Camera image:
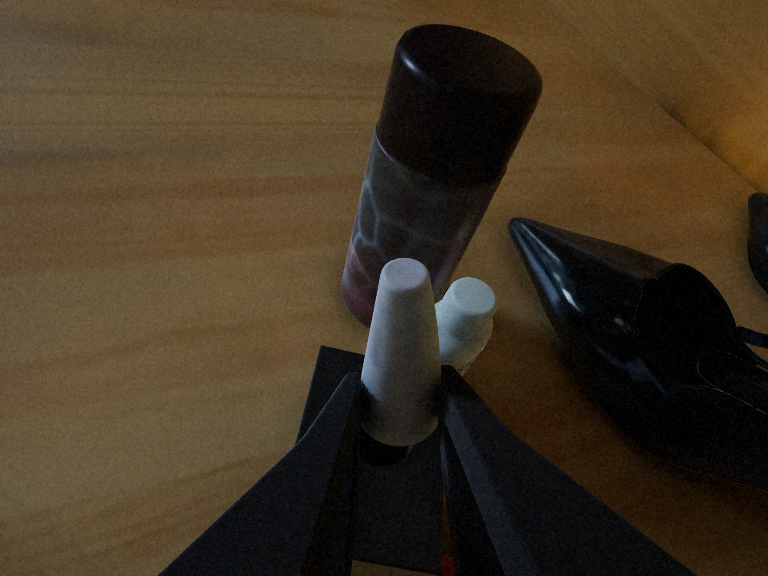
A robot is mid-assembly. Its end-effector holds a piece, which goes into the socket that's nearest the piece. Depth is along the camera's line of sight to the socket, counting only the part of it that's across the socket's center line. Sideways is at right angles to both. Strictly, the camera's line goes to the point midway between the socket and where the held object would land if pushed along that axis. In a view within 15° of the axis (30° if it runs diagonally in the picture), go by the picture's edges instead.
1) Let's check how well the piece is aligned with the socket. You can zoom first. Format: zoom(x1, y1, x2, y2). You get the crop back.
zoom(310, 180, 620, 490)
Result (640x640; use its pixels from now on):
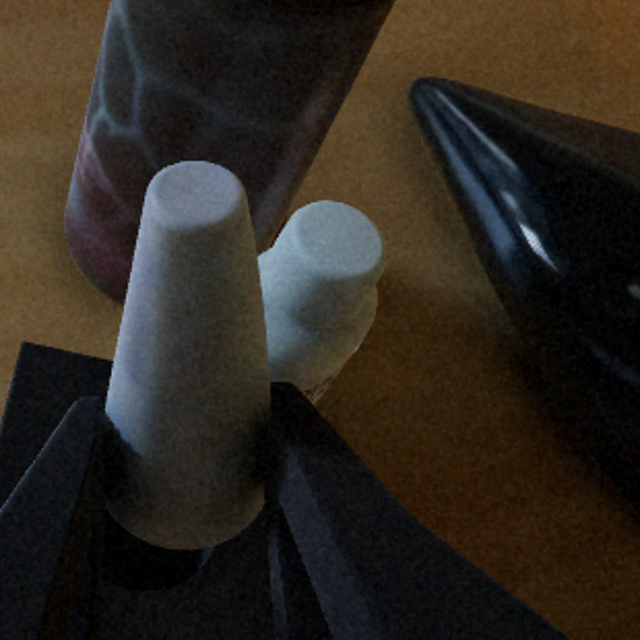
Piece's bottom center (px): x=182, y=471
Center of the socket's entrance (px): x=140, y=514
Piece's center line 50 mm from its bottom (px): x=194, y=237
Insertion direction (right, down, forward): [-0.21, 0.61, 0.76]
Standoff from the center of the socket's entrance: 20.6 mm
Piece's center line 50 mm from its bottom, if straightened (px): x=305, y=254
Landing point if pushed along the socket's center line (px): x=151, y=526
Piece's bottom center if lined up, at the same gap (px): x=170, y=457

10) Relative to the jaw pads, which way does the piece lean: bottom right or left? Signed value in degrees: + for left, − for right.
0.3

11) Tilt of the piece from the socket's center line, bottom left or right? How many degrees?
Right, 11.4°

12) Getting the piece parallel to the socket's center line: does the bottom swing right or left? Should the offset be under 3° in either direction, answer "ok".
Left

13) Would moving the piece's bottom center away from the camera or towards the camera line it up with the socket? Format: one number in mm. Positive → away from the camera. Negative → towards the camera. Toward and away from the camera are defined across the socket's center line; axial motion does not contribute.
0.9
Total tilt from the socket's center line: 12.2°
